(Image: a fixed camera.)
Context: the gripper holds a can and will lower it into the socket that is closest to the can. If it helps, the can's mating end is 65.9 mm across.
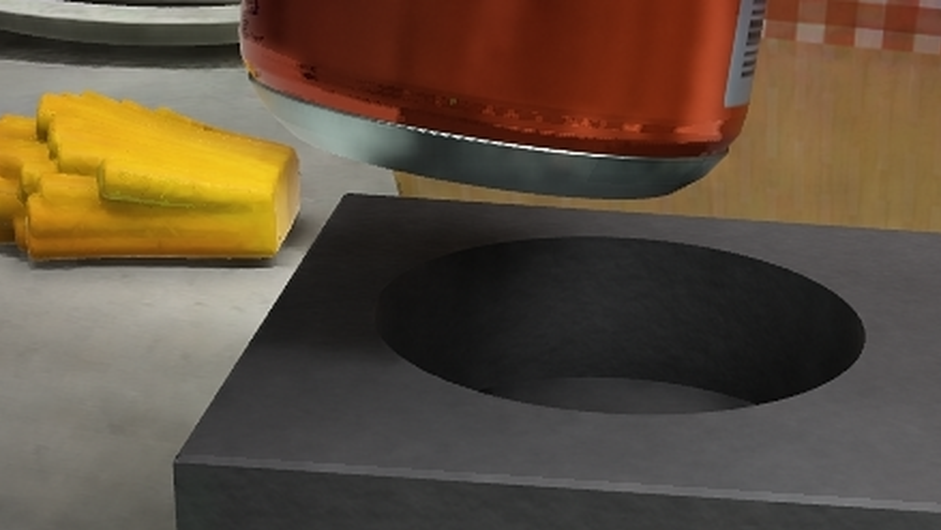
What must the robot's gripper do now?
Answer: Tilt the can's tail end 6° left and 8° towards the camera, pivoting on its lower end. Move the can 19 mm right and 2 mm away from the camera. Then guide it straight in.
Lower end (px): (486, 156)
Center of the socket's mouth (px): (621, 315)
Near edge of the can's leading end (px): (481, 191)
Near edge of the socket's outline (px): (626, 414)
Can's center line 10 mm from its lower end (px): (497, 79)
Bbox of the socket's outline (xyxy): [373, 236, 865, 414]
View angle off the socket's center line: 69°
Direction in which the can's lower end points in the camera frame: [-0.17, 0.94, 0.29]
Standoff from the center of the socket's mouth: 22 mm
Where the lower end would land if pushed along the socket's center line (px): (484, 315)
